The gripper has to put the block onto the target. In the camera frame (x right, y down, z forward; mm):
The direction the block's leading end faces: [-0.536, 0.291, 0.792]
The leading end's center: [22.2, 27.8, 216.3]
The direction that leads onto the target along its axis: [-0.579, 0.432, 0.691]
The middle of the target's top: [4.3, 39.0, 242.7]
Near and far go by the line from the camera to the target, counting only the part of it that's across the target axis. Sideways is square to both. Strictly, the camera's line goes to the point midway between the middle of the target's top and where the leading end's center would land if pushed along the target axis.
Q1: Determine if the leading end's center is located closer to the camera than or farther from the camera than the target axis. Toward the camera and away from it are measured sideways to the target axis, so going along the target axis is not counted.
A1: closer

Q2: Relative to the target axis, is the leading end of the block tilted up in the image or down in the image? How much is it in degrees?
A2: up, 7 degrees

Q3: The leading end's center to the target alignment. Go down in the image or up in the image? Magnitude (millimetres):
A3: up, 3 mm

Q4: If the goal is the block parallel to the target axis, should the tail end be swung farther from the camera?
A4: yes
